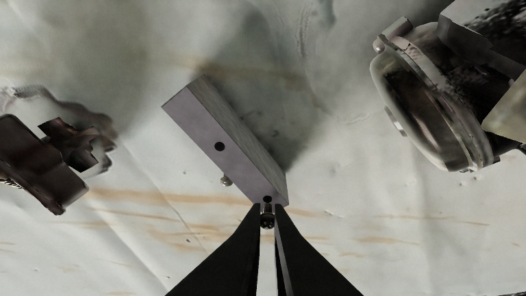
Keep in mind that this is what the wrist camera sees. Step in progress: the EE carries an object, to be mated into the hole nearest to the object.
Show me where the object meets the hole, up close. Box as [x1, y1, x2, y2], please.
[210, 180, 310, 280]
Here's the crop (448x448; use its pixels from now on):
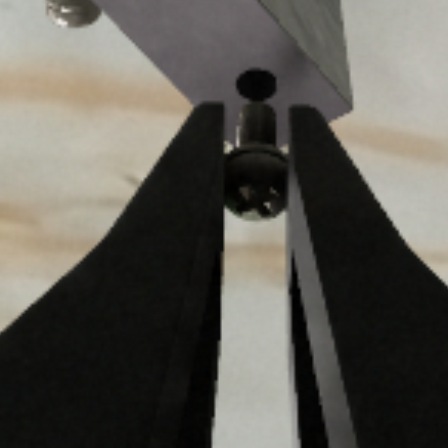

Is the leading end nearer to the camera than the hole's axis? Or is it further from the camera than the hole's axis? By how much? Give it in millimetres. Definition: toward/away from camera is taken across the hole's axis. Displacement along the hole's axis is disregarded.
further, 1.8 mm

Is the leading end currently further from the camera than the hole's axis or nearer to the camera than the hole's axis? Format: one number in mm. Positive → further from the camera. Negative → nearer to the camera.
1.8

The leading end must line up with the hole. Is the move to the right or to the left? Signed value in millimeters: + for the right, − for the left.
-0.1

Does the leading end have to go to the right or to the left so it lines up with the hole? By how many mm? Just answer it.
left, 0.1 mm

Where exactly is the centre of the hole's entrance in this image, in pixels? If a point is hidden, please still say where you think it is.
(256, 85)

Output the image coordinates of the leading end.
(257, 114)

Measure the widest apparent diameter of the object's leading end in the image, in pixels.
38 px

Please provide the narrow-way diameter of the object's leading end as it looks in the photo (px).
29 px

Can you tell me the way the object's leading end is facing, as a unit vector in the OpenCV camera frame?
[0.03, -0.43, 0.90]

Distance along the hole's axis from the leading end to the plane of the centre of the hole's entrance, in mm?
3.4 mm

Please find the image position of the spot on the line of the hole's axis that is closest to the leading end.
(256, 103)

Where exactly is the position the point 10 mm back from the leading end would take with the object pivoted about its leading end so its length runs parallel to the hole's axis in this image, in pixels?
(257, 174)

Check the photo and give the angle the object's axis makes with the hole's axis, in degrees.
2°
